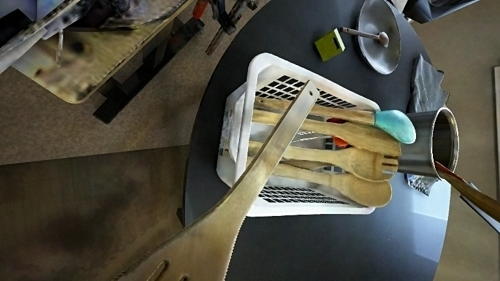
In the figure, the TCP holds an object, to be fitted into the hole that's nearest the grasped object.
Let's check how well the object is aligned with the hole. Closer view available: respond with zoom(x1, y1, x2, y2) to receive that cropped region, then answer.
zoom(240, 20, 370, 150)
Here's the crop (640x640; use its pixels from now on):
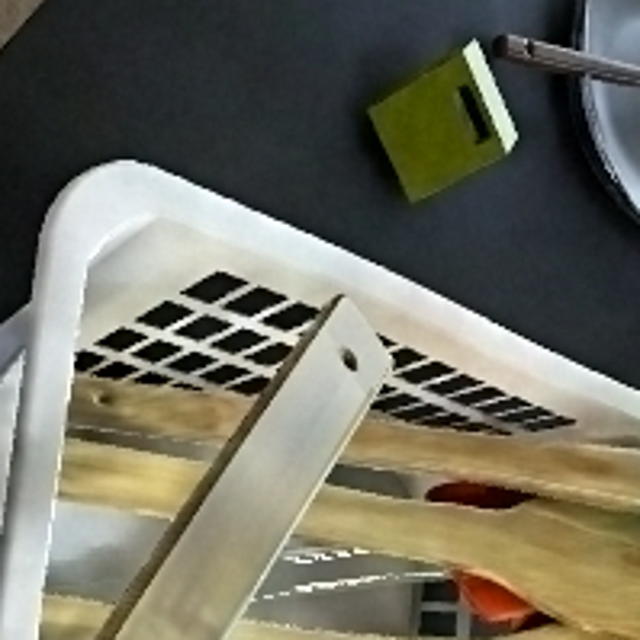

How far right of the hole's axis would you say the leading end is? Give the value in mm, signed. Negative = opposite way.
+9.1

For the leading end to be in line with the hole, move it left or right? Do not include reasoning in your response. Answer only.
left

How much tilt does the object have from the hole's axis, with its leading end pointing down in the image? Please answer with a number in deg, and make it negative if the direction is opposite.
-4

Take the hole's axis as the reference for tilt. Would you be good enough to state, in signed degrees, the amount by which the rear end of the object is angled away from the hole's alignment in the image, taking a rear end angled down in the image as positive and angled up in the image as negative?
+4°

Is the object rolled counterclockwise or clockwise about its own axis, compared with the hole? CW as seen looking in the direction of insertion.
counterclockwise

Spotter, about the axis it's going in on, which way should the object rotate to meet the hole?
Clockwise

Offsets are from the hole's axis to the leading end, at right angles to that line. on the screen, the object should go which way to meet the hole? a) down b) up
b

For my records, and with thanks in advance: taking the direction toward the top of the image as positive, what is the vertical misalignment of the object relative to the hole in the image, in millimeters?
-6.0 mm
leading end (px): (362, 331)
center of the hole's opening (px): (471, 115)
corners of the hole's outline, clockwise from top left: (450, 92), (467, 82), (491, 138), (475, 147)
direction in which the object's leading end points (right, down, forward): [0.50, -0.59, 0.63]
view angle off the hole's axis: 13°
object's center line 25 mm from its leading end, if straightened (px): (337, 370)
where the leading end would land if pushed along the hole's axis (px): (490, 133)
